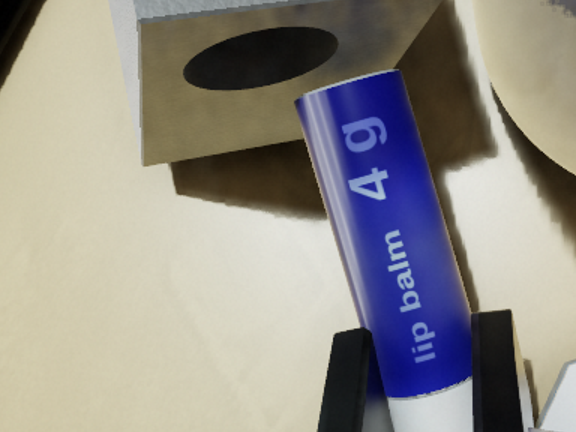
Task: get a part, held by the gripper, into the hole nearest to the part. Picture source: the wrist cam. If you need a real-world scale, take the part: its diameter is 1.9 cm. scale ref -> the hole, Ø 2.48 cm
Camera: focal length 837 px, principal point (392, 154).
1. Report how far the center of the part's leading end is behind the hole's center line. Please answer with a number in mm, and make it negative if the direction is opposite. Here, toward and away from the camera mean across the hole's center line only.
10
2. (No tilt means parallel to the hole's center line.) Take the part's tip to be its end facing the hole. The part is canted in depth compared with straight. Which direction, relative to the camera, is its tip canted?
Toward the camera
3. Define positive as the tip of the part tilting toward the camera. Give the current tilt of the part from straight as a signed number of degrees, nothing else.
14
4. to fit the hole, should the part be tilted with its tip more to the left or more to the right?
right
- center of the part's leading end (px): (346, 83)
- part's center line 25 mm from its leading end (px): (387, 224)
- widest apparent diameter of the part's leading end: 112 px
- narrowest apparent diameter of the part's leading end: 8 px
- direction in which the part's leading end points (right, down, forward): [-0.28, -0.96, -0.03]
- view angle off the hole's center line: 70 deg
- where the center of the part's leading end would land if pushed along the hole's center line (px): (341, 62)
